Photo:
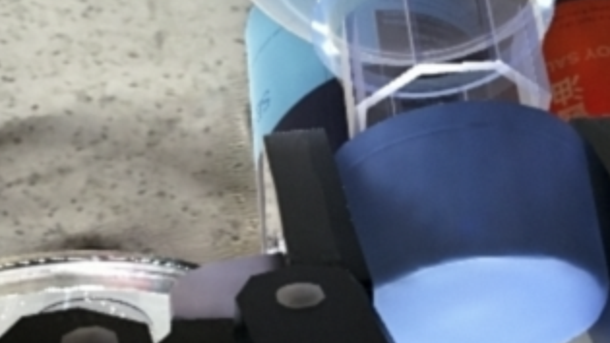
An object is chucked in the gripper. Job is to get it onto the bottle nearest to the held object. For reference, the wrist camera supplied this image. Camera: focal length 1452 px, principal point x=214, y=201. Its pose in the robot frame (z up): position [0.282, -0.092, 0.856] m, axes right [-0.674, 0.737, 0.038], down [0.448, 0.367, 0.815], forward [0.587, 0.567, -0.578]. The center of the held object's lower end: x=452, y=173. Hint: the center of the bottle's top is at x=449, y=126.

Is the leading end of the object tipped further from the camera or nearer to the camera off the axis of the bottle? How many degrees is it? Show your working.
If it were straight, the object would be seen about 55° from end-on
It's seen about 59° from end-on
Its tail end leans 59 - 55 = 4° further from the camera, so its leading end points nearer to the camera
Answer: nearer, 4°
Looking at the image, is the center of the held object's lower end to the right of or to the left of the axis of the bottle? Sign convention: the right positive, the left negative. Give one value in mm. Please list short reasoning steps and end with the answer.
Leading end at x=452, y=173, bottle at x=449, y=126
Gap along the axis ≈ 8.3 mm
Pushed straight on, it lands at x=442, y=116
Its miss has a component of 5.3 px to the left
Scale that way ≈ 8.52 px/mm
Offset = 5.3 / 8.52 = 0.6 mm
Answer: -0.6
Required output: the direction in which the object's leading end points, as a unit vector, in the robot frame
[-0.05, -0.06, -1.00]
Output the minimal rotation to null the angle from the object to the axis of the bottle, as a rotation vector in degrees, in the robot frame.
[4, -3, 0]
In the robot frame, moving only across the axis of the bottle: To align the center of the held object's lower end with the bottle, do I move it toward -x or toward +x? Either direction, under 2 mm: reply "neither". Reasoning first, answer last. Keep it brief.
Move to the right ≈ 0.6 mm, along [-0.83, 0.57, 0.00]
Move further from the camera ≈ 2.1 mm, along [0.57, 0.83, 0.00]
x: 0.6 × -0.83 + 2.1 × 0.57 = 0.7 mm
Answer: neither
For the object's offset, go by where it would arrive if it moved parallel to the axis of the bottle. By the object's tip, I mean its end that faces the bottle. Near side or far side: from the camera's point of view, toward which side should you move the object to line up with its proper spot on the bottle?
Far side
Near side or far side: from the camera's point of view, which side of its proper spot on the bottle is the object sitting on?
Near side
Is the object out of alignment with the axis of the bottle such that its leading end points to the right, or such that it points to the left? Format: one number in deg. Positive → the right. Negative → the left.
0
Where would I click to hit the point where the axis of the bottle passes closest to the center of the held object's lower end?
x=459, y=182
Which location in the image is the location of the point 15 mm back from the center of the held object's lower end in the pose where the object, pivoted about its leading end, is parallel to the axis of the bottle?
x=470, y=283
